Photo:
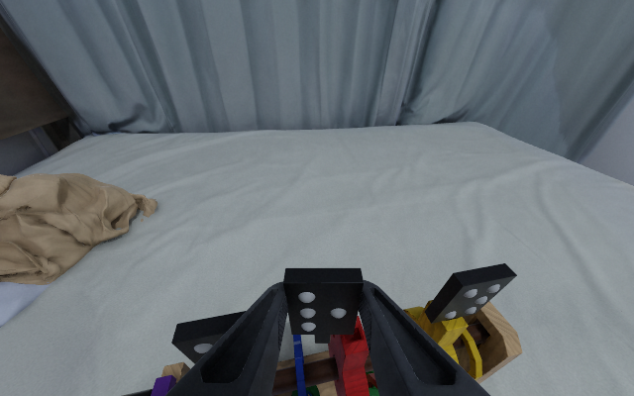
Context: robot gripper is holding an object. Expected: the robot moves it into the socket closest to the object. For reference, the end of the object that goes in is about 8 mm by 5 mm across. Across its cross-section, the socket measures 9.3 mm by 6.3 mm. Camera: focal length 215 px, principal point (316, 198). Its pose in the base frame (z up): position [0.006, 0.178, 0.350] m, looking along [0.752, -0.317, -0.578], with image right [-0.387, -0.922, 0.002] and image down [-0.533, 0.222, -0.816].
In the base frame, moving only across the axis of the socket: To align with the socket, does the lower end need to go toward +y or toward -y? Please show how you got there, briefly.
Move to the right ≈ 15.6 mm, along [-0.58, -0.82, 0.00]
Move away from the viewer ≈ 8.1 mm, along [0.82, -0.58, 0.00]
y: 15.6 × -0.82 + 8.1 × -0.58 = -17.5 mm
Final answer: -y

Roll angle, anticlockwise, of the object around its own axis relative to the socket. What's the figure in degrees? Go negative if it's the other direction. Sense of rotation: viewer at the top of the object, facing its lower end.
-11

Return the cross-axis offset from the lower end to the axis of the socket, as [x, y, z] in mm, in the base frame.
[-2.5, -17.4, 0.0]

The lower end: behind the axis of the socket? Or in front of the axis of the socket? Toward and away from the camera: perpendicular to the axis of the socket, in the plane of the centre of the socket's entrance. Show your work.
Lower end at (322, 340), socket at (352, 333)
Gap along the axis ≈ 3.1 mm
Pushed straight in, it lands at (322, 342)
Its miss has a component of 16.0 px toward the viewer
Scale that way ≈ 1.98 px/mm
Offset = 16.0 / 1.98 = 8.1 mm
Final answer: in front

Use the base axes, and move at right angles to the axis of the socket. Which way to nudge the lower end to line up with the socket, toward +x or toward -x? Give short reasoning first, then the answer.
Move to the right ≈ 15.6 mm, along [-0.58, -0.82, 0.00]
Move away from the viewer ≈ 8.1 mm, along [0.82, -0.58, 0.00]
x: 15.6 × -0.58 + 8.1 × 0.82 = -2.4 mm
Final answer: -x

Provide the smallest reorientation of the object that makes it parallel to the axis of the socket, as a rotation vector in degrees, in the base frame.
[0, -1, 0]

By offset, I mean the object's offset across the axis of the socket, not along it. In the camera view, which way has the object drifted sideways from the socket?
To the left

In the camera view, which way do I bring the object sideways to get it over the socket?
To the right

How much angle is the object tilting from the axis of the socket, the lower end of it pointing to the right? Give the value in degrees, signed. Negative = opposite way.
1

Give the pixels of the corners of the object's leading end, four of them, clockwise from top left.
(315, 336), (328, 336), (329, 344), (315, 344)

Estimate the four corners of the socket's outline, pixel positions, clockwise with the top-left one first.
(342, 329), (358, 325), (363, 338), (345, 342)

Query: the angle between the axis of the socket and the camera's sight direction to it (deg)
24

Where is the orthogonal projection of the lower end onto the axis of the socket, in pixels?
(353, 331)

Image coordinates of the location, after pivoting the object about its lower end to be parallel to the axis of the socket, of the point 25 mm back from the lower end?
(323, 317)
